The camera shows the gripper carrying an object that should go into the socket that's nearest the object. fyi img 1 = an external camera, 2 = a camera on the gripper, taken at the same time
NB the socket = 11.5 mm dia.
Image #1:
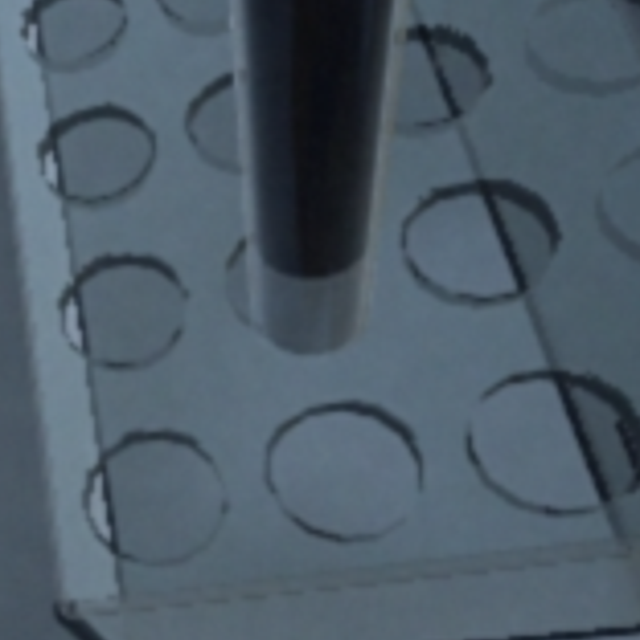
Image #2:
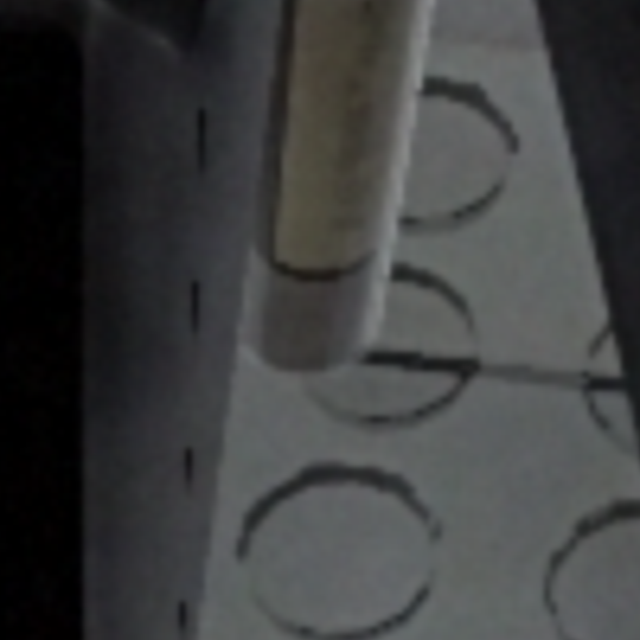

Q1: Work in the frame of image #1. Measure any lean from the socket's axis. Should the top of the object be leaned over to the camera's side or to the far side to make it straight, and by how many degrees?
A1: To the camera's side, 7 degrees.
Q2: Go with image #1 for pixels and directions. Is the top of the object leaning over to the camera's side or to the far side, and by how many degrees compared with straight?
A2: To the far side, 7 degrees.
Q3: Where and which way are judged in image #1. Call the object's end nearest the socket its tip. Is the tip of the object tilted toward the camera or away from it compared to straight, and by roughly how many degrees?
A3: Toward the camera, 7°
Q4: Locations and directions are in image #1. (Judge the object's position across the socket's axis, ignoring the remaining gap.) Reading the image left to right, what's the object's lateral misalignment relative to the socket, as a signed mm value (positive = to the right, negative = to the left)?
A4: +1.6 mm
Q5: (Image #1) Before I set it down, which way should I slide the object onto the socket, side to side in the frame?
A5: Left
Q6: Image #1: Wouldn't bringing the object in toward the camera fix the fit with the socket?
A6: No
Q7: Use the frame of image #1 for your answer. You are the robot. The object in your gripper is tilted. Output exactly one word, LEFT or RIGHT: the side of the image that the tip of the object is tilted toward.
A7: RIGHT
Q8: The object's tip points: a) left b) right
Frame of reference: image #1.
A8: b
